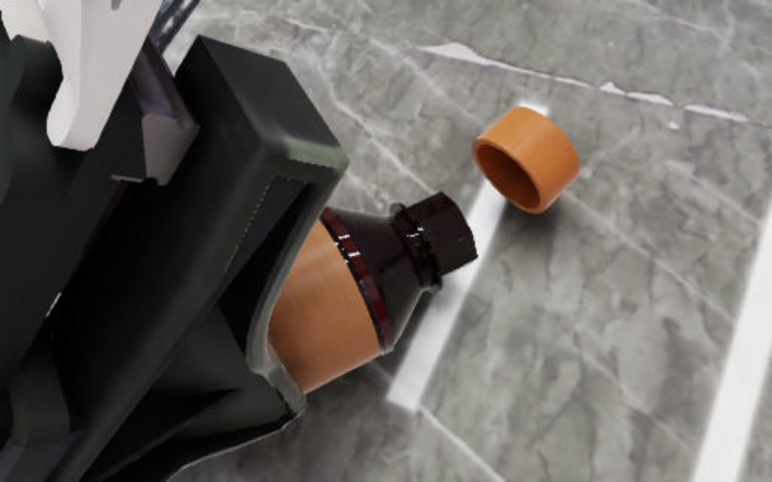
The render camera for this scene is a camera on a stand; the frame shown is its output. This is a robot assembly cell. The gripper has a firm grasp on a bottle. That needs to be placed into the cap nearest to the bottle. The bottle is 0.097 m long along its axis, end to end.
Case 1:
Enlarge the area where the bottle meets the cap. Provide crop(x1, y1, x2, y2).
crop(220, 30, 620, 430)
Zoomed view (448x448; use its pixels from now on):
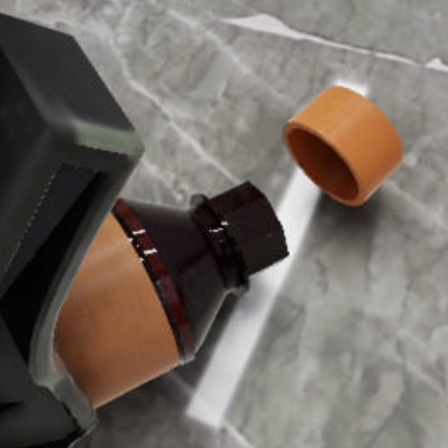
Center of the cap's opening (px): (322, 164)
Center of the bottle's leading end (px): (265, 221)
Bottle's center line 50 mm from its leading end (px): (85, 309)
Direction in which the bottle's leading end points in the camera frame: [0.88, -0.42, 0.22]
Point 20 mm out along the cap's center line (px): (267, 216)
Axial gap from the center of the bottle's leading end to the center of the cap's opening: 2.1 cm
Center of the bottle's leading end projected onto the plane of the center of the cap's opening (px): (322, 167)
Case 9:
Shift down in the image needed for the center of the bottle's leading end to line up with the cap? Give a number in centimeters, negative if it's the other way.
0.0
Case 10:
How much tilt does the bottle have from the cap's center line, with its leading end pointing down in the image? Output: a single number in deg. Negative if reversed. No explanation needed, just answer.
17
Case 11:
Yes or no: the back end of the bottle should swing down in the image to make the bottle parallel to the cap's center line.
Yes
